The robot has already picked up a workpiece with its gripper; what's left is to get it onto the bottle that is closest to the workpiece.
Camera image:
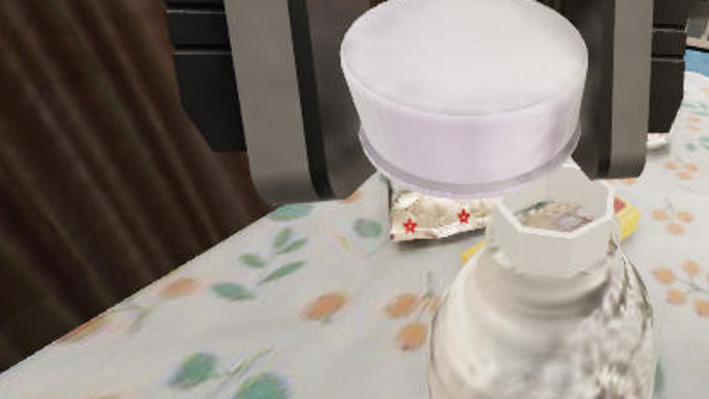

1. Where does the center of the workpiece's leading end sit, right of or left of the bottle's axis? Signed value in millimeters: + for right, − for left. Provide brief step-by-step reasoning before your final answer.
Lower end at [479, 115], bottle at [557, 194]
Gap along the axis ≈ 23.2 mm
Pushed straight on, it lands at [484, 229]
Its miss has a component of 71.6 px left
Scale that way ≈ 5.22 px/mm
Offset = 71.6 / 5.22 = 13.7 mm
So: -13.7
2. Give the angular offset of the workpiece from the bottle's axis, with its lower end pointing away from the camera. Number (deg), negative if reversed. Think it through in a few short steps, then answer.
If it were straight, the workpiece would be seen about 63° from end-on
It's seen about 47° from end-on
Its back end leans 63 - 47 = 16° toward the camera, so its lower end points away from the camera
So: 16
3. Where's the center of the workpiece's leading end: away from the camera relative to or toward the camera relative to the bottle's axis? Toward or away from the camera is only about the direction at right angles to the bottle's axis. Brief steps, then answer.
Lower end at [479, 115], bottle at [557, 194]
Gap along the axis ≈ 23.2 mm
Pushed straight on, it lands at [484, 229]
Its miss has a component of 32.9 px toward the camera
Scale that way ≈ 3.4 px/mm
Offset = 32.9 / 3.4 = 9.7 mm
So: Toward
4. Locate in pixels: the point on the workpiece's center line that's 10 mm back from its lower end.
[475, 61]
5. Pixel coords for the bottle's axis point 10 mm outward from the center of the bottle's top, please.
[559, 154]
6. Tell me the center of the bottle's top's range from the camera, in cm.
8.3 cm
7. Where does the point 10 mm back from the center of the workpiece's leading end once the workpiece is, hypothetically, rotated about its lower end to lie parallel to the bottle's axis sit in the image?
[476, 52]
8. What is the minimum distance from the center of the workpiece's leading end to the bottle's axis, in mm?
16.8
